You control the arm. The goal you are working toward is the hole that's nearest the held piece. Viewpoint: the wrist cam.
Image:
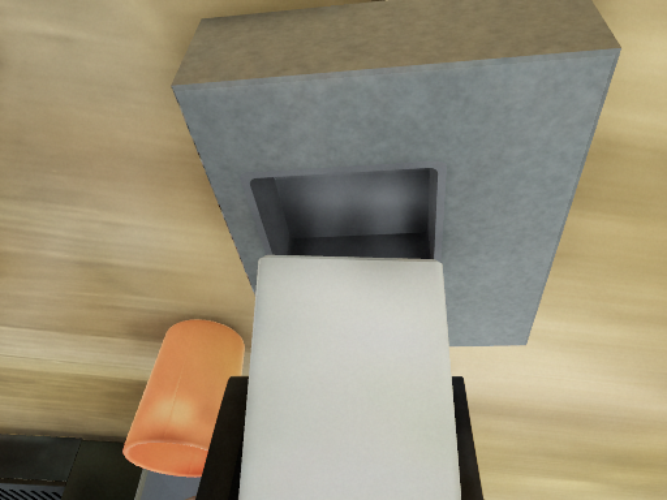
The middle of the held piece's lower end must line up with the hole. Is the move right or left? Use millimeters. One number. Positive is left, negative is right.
-0.4

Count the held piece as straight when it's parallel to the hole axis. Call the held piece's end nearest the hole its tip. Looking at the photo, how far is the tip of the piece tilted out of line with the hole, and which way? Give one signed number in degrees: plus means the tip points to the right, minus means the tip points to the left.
-2°

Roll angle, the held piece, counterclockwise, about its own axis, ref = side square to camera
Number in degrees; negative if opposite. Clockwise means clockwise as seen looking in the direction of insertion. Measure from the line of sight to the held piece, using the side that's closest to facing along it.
-3

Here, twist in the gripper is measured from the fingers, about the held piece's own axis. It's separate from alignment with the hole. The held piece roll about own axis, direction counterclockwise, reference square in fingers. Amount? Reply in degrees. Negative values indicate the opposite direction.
-8

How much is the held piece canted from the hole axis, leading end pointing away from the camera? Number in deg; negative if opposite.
-16

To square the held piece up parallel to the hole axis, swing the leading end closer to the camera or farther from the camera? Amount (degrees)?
16 degrees farther

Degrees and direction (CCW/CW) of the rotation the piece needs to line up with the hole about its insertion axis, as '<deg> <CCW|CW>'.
9 CCW

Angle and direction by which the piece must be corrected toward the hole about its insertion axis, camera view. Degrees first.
9° counterclockwise

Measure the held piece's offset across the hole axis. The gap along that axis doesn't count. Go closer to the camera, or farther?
Farther.
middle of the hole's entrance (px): (350, 237)
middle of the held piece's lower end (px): (346, 287)
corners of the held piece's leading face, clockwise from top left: (258, 252), (443, 257), (412, 314), (272, 310)
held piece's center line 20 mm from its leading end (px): (345, 381)
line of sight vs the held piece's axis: 69 degrees
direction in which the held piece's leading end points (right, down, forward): [0.01, -0.91, 0.42]
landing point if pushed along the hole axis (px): (348, 230)
